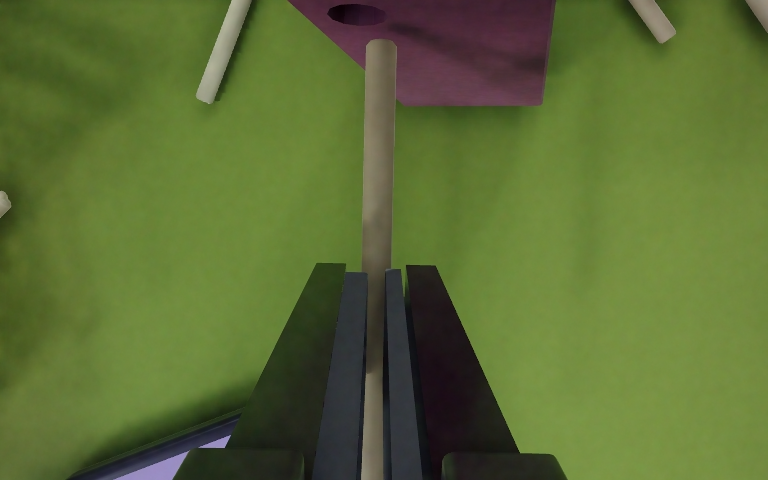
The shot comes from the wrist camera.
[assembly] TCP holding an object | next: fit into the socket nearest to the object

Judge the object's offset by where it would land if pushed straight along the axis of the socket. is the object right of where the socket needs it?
yes
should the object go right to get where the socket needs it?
no
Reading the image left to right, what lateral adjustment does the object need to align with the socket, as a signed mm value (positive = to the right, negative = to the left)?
-3.4 mm
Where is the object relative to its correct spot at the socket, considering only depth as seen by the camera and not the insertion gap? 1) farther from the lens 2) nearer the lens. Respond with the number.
1
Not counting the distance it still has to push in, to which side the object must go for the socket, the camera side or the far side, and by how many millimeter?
To the camera side, 1.5 mm.
